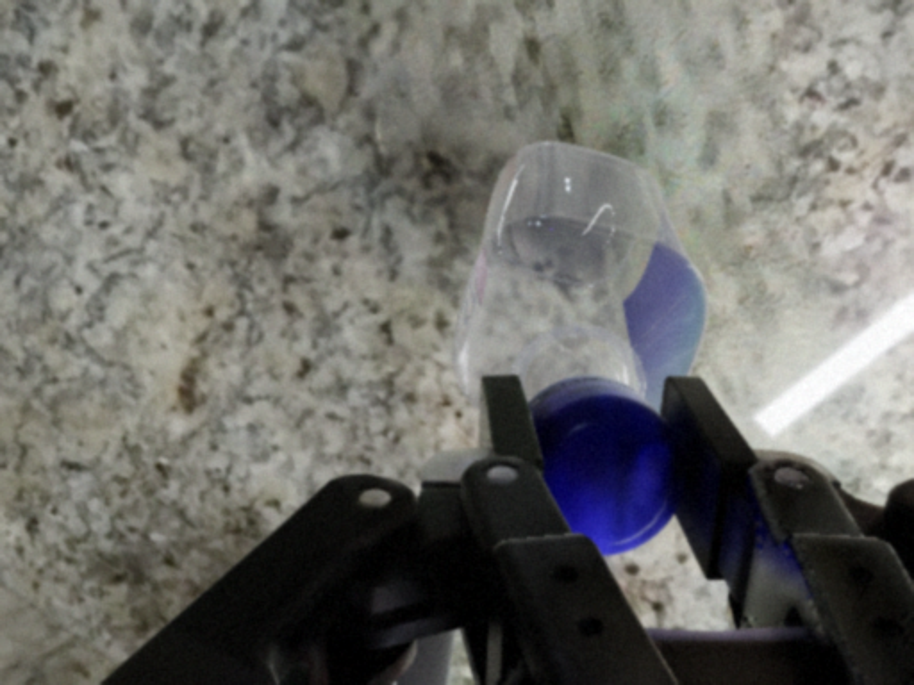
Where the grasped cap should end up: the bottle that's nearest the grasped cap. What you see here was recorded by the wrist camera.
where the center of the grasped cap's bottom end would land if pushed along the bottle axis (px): (583, 406)
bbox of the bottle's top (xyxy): [521, 375, 637, 477]
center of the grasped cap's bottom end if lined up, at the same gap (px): (581, 474)

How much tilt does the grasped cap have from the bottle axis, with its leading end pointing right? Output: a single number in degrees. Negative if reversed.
-9.2

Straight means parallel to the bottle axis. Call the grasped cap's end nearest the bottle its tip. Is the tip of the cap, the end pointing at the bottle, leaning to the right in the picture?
No

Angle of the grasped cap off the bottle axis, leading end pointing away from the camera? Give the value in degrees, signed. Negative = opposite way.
13.6

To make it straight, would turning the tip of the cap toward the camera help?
Yes
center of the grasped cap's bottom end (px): (586, 451)
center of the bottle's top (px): (578, 427)
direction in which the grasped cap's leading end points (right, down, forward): [-0.04, -0.15, 0.99]

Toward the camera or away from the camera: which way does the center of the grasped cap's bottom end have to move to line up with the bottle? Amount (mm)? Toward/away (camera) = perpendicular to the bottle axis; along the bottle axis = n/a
away, 5.3 mm

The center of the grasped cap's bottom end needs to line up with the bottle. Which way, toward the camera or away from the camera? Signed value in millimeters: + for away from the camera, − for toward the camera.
5.3
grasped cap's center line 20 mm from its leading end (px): (607, 482)
